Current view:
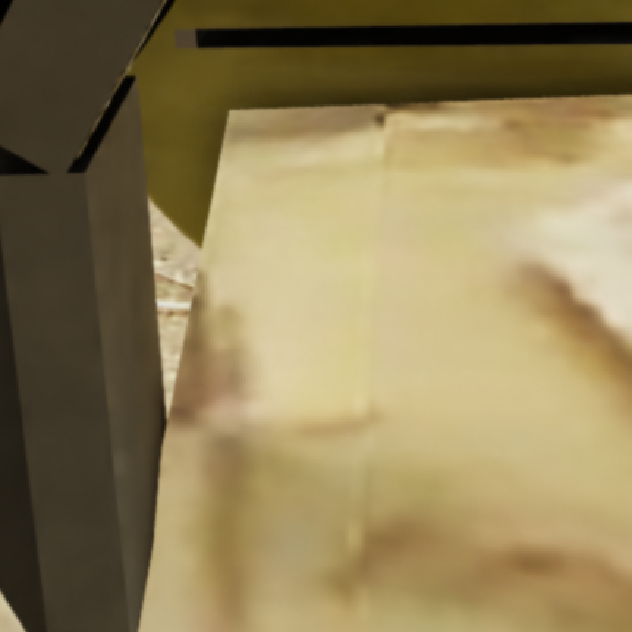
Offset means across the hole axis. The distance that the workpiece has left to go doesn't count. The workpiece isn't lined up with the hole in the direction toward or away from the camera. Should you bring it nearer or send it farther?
Nearer
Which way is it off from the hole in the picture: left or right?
Right
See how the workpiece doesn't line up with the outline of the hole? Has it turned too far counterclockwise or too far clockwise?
clockwise
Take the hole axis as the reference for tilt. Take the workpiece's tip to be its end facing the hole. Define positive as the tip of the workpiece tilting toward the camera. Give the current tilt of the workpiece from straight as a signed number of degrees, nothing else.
6
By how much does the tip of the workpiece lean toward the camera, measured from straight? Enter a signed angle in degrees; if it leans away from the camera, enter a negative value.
6°
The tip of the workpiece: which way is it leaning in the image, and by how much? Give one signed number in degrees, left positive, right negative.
9°
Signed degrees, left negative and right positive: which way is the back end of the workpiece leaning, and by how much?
+9°
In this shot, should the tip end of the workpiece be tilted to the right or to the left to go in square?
It should be tilted to the right.
